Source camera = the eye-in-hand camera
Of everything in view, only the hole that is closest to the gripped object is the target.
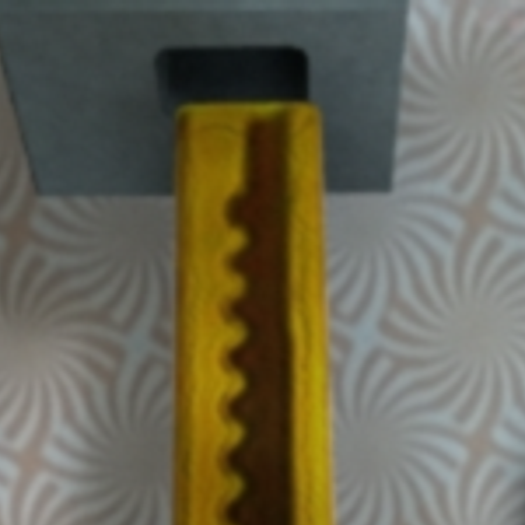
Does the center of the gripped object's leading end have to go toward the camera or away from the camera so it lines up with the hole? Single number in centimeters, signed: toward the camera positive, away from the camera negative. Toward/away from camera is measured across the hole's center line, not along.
0.20

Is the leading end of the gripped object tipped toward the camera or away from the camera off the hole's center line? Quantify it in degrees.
Toward, 5°

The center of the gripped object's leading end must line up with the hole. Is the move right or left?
Left

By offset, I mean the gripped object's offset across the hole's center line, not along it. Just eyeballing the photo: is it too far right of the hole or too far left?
It's too far right.
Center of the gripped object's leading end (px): (249, 126)
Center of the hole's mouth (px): (233, 85)
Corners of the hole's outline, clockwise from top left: (152, 47), (308, 46), (308, 120), (162, 122)
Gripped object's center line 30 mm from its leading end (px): (251, 396)
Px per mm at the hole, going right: 10.4
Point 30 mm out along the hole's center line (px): (230, 336)
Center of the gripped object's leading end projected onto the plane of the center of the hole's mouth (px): (249, 103)
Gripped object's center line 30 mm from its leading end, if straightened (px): (248, 380)
